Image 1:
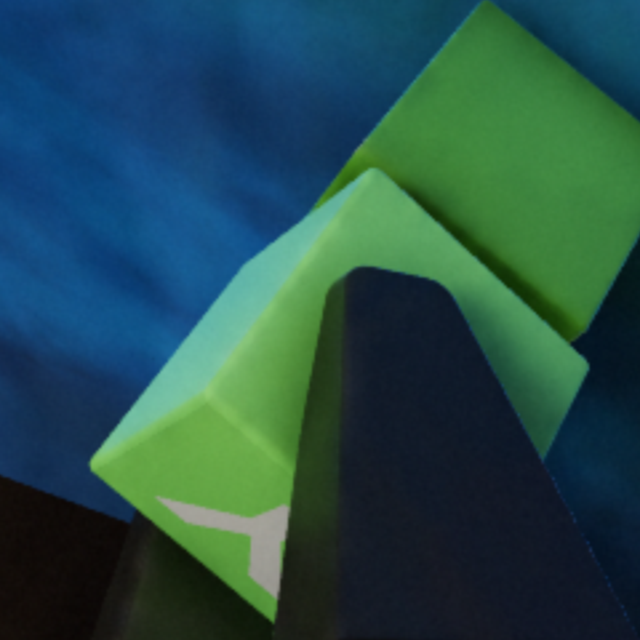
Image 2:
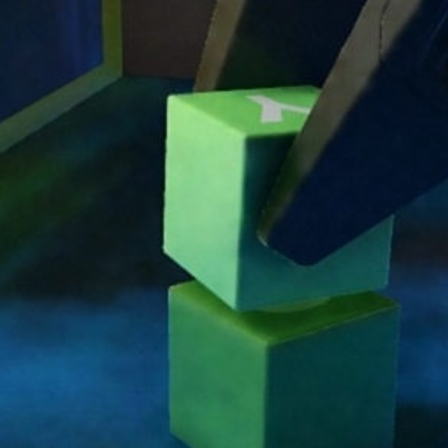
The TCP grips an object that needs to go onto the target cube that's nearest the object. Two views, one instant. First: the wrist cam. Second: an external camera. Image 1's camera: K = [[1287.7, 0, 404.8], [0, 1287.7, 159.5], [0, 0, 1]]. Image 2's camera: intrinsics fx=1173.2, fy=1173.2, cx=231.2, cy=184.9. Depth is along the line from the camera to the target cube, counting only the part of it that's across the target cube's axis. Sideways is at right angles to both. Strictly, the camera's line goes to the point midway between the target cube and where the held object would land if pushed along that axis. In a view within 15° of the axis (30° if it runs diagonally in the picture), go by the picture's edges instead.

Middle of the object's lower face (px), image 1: [408, 309]
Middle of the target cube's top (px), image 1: [412, 301]
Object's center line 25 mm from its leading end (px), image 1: [287, 496]
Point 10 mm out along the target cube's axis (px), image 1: [367, 365]
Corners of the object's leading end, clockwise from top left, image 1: [244, 262], [376, 160], [595, 363], [434, 430]
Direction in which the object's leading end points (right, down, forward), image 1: [0.46, -0.63, 0.63]
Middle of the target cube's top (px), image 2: [283, 293]
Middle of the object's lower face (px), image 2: [272, 270]
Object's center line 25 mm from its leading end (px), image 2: [279, 135]
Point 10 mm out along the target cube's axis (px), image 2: [284, 240]
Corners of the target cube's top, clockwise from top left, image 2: [166, 284], [296, 251], [404, 302], [267, 344]
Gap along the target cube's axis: 3.4 mm
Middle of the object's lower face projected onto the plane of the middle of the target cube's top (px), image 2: [271, 287]
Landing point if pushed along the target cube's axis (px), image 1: [423, 288]

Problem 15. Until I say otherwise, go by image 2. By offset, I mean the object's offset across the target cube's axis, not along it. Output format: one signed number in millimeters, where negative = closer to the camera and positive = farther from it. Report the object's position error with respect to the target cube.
2.4

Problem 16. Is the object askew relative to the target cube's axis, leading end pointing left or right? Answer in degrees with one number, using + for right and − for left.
-2

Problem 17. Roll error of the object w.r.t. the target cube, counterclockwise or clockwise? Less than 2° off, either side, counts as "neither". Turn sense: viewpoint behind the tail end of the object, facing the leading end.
Clockwise
